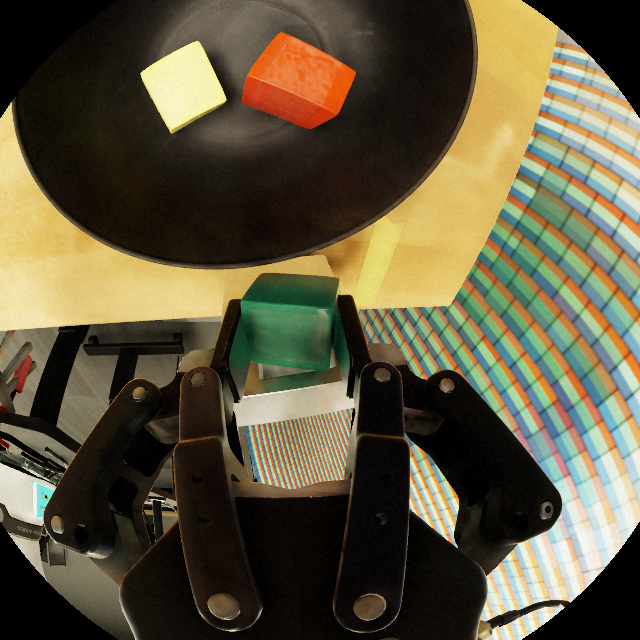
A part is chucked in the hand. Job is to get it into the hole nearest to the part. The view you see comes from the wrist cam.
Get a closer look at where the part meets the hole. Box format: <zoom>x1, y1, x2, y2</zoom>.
<zoom>210, 260, 390, 440</zoom>
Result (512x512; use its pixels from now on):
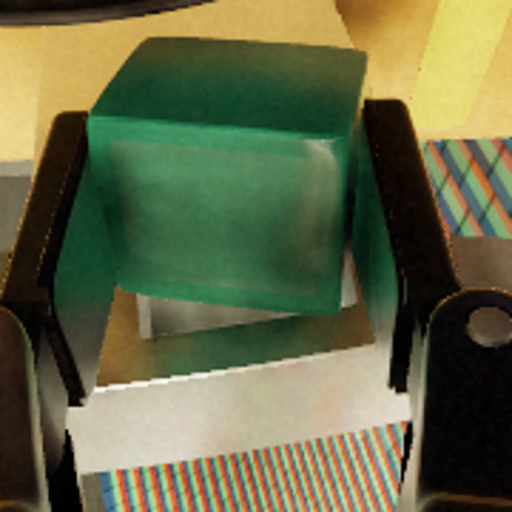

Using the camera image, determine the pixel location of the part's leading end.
[243, 260]

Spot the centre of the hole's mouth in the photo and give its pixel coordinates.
[243, 259]

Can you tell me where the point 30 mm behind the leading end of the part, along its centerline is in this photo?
[240, 99]

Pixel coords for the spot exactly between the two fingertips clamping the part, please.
[232, 153]

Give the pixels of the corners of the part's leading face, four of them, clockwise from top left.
[155, 204], [357, 224], [348, 325], [117, 298]

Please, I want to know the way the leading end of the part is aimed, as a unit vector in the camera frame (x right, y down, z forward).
[-0.04, 0.80, 0.60]

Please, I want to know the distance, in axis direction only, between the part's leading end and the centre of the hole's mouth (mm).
4 mm

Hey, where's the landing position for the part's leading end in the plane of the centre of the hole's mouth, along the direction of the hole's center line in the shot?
[244, 275]

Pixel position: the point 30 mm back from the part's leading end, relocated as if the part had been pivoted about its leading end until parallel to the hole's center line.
[237, 122]

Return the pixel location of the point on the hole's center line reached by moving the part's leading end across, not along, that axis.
[242, 243]

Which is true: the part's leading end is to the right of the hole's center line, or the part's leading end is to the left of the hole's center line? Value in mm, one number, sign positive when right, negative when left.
0

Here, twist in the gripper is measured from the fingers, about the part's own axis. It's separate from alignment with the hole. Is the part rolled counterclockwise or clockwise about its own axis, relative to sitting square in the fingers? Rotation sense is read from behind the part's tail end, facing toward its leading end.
clockwise

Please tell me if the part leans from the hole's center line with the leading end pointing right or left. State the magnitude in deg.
left, 1°

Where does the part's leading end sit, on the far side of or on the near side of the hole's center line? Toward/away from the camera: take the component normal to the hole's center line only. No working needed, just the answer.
near side

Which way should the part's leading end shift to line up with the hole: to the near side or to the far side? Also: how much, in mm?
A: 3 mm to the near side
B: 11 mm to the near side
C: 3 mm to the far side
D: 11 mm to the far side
C

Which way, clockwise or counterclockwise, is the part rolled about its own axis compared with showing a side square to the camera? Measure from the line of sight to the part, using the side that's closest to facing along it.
clockwise

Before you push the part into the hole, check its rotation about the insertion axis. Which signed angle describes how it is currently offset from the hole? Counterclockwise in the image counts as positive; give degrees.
-19°

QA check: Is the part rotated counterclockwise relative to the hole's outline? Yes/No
No

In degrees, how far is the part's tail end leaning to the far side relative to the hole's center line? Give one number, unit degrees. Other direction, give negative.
10
